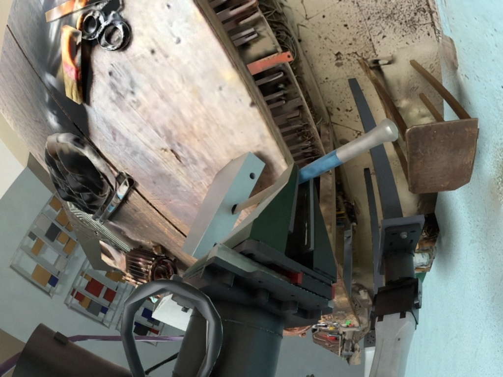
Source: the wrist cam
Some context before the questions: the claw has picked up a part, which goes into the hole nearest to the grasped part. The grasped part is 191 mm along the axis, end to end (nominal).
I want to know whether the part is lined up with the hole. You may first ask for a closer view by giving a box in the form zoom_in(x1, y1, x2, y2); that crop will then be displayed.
zoom_in(190, 170, 290, 270)
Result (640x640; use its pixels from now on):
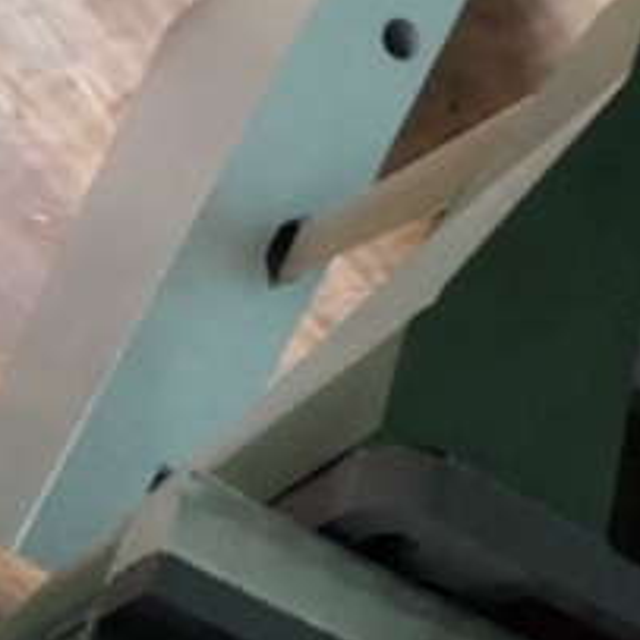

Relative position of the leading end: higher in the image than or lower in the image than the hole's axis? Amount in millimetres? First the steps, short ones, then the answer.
Leading end at (289, 255), hole at (289, 251)
Gap along the axis ≈ 3.2 mm
Pushed straight in, it lands at (281, 256)
Its miss has a component of 3.7 px down in the image
Scale that way ≈ 5.53 px/mm
Offset = 3.7 / 5.53 = 0.7 mm
Answer: Lower, 0.7 mm

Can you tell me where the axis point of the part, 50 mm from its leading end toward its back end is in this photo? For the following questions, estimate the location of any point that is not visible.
(437, 181)

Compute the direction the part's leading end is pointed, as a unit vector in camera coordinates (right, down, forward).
[-0.50, 0.30, 0.81]

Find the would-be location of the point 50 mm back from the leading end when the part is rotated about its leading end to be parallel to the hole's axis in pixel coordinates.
(444, 238)
